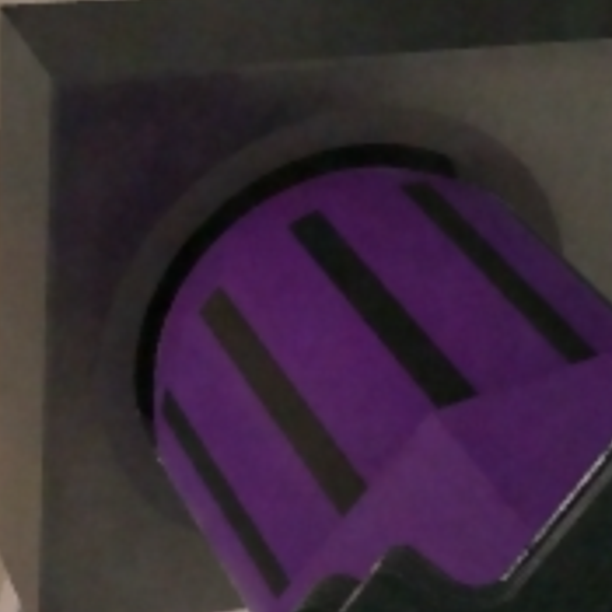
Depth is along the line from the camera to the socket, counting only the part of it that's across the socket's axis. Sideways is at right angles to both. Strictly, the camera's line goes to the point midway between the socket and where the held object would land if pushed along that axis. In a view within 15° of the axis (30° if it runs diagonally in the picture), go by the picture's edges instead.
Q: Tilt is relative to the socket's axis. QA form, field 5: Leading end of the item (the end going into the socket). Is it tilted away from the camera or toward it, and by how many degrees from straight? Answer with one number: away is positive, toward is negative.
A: -3.6°
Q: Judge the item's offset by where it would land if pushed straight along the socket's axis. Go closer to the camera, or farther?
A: Farther.
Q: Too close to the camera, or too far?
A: Too close.
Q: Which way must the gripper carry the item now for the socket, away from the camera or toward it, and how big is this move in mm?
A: Away from the camera, 4 mm.
